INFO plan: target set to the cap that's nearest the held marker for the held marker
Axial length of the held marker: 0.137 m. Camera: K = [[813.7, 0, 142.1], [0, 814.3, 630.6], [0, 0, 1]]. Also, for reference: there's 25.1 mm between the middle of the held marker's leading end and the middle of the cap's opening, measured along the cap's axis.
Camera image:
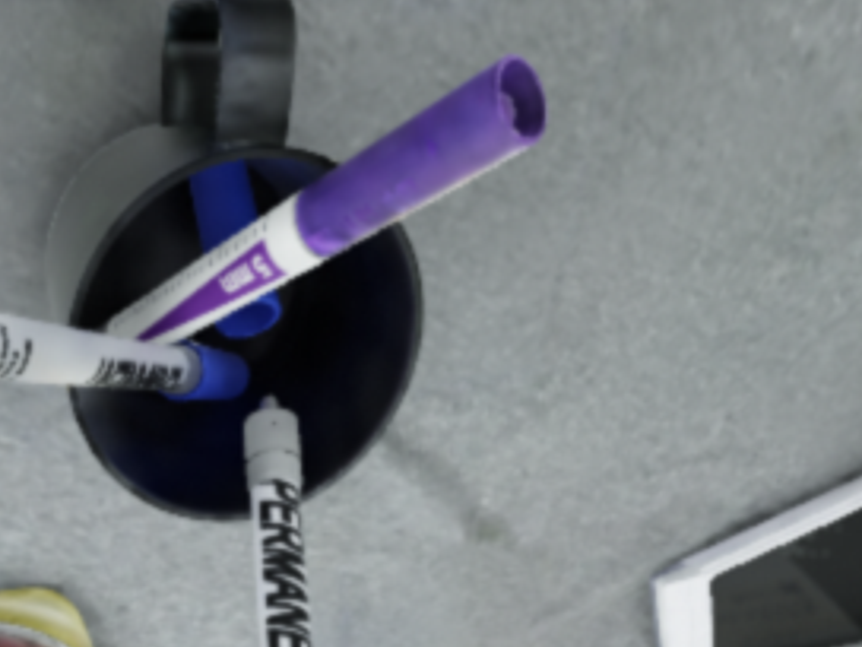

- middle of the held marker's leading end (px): (268, 397)
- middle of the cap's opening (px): (248, 319)
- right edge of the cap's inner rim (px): (276, 311)
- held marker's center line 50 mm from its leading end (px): (281, 581)
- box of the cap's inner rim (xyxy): [221, 302, 276, 335]
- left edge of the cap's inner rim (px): (221, 327)
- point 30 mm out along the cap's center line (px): (271, 424)
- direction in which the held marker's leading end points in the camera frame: [0.00, -0.93, 0.36]
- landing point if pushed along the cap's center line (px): (249, 308)
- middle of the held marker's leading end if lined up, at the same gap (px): (267, 406)

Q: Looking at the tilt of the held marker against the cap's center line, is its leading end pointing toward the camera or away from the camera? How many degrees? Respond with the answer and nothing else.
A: away, 11 degrees

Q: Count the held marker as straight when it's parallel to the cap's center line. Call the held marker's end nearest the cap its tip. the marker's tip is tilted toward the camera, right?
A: no

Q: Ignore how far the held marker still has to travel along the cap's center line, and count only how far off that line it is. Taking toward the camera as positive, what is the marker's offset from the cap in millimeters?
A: 5 mm

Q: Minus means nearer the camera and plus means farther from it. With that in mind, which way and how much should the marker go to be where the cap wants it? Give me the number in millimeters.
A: +5 mm

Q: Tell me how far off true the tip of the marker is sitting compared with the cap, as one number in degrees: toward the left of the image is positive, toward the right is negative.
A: -7°

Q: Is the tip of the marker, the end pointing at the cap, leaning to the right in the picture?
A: Yes
